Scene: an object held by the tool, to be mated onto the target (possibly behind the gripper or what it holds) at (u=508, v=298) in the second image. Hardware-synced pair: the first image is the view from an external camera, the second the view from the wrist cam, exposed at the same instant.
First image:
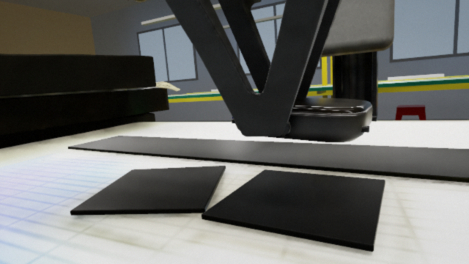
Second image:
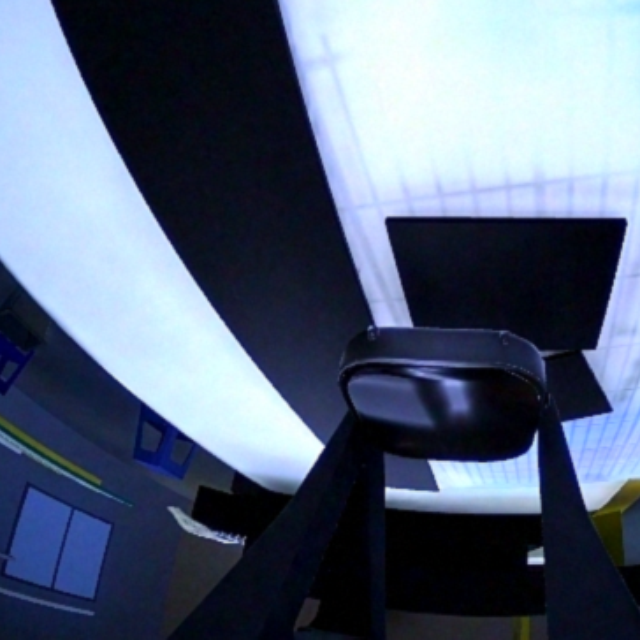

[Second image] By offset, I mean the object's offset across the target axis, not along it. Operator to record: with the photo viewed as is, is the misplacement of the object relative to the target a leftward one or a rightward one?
Leftward

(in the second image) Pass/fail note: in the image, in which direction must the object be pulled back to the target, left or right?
Right

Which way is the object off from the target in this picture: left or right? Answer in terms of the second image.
left

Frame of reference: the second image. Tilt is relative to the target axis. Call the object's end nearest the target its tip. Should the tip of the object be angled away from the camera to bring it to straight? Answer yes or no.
no

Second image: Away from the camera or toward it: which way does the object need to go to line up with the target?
toward

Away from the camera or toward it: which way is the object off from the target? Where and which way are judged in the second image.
away

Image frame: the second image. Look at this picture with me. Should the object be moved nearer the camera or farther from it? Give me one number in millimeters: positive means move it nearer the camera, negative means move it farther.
+3.5 mm
